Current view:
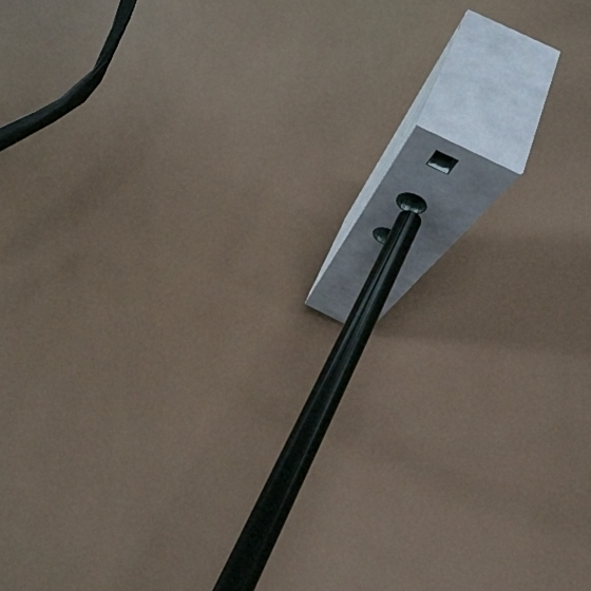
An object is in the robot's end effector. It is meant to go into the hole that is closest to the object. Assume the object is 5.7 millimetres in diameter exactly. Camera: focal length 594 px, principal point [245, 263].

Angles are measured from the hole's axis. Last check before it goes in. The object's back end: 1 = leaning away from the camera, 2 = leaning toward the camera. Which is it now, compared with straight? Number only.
2

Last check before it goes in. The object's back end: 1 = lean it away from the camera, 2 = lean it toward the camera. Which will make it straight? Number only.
1

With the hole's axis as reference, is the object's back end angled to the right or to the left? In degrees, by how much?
2.2 degrees left

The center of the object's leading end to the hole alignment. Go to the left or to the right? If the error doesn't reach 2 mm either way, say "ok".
ok

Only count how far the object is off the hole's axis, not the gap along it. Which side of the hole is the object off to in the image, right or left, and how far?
Right, 1.1 mm

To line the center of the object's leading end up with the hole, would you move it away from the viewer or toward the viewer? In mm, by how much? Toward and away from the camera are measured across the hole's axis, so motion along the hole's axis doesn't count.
3.4 mm toward
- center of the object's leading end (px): [409, 219]
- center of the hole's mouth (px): [411, 203]
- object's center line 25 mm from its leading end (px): [374, 293]
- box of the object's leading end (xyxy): [397, 210, 421, 228]
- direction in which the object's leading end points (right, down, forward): [0.46, -0.68, 0.57]
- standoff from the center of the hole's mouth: 2.0 mm
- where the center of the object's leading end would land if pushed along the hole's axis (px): [412, 213]
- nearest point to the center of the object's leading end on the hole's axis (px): [408, 209]
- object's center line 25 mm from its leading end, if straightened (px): [375, 303]
